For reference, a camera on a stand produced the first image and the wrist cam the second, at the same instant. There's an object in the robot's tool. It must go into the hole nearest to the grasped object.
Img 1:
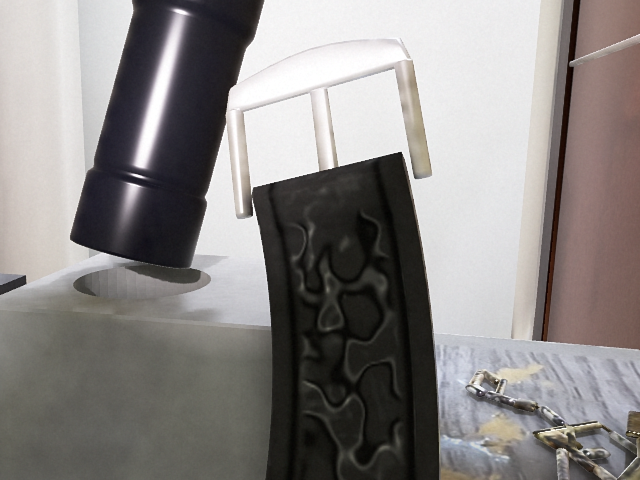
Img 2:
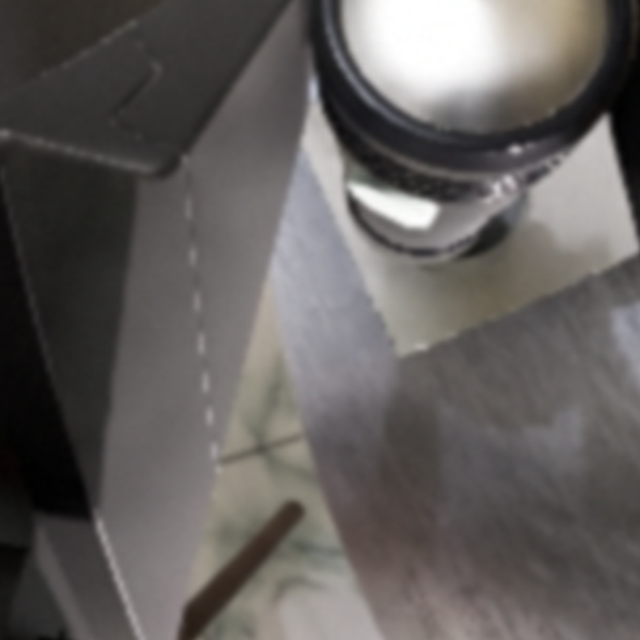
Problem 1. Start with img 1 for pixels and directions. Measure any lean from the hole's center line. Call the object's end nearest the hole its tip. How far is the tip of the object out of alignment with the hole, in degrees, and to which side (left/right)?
16 degrees, left

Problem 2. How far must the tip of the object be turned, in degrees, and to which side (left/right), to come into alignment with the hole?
16 degrees, right

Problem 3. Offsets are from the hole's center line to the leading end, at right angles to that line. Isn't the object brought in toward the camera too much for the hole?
No

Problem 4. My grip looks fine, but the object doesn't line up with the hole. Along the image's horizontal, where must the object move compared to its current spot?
To the right of it.

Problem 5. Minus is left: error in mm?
-2.6 mm

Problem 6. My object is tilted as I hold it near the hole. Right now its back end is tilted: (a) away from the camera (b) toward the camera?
a

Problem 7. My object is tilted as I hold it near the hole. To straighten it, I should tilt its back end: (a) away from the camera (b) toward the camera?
b
